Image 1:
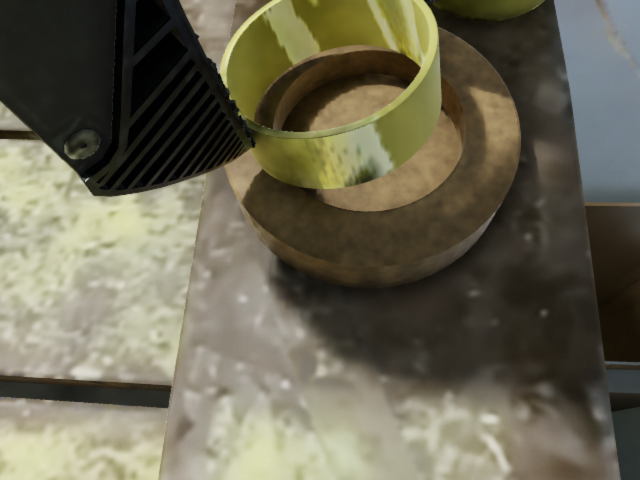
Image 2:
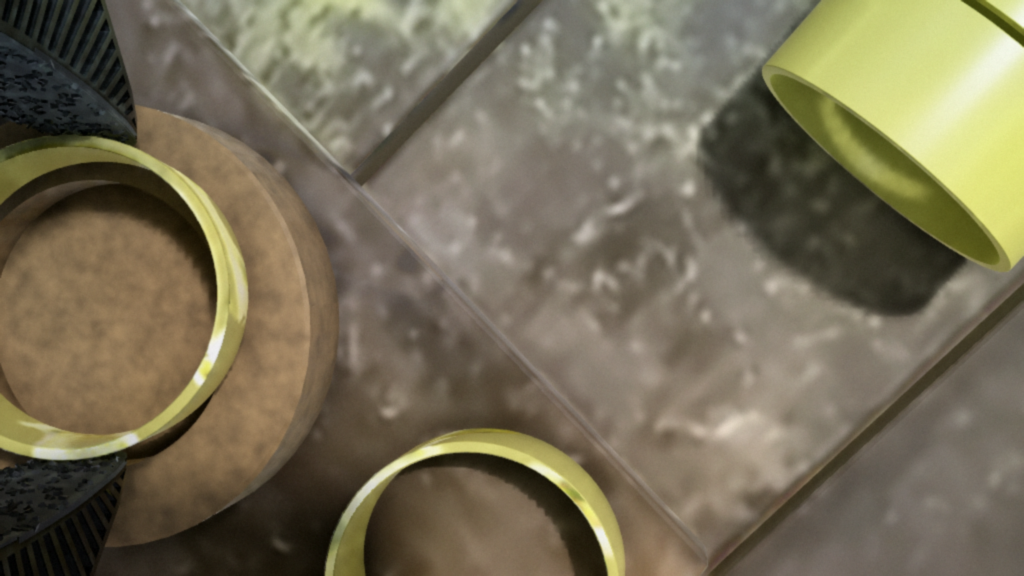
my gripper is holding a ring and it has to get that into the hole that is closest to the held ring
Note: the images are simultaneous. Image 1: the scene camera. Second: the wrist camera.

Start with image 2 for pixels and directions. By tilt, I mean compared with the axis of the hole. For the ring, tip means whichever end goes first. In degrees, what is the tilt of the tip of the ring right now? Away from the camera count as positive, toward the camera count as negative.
+13°
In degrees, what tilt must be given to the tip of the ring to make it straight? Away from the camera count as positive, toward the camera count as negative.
-13°
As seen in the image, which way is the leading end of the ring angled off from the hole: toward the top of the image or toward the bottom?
bottom
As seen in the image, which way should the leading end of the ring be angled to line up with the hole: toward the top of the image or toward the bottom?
top
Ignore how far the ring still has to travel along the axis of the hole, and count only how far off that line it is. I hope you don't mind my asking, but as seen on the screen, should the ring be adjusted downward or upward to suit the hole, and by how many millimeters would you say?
Downward, 4.7 mm
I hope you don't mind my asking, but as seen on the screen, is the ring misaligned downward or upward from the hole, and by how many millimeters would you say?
Upward, 4.7 mm
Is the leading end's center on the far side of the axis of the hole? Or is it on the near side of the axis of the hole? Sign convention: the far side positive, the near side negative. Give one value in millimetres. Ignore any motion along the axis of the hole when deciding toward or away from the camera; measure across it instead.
-5.7
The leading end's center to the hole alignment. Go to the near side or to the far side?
far side
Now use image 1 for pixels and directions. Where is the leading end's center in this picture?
[341, 110]
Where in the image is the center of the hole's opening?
[368, 125]
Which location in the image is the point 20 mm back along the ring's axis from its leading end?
[324, 50]
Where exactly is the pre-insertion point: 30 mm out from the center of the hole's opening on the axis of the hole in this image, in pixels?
[373, 46]
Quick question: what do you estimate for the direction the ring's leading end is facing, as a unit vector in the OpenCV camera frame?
[0.23, 0.49, 0.84]
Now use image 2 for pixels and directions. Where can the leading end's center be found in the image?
[102, 297]
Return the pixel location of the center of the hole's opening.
[93, 325]
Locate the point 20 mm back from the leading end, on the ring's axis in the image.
[67, 296]
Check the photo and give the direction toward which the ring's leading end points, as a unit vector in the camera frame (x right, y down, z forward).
[-0.07, 0.02, 1.00]
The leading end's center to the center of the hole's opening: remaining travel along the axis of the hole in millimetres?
6.4 mm
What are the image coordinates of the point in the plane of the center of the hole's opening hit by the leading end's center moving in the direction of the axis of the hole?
[119, 296]
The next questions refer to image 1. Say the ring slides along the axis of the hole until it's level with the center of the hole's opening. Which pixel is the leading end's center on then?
[341, 124]
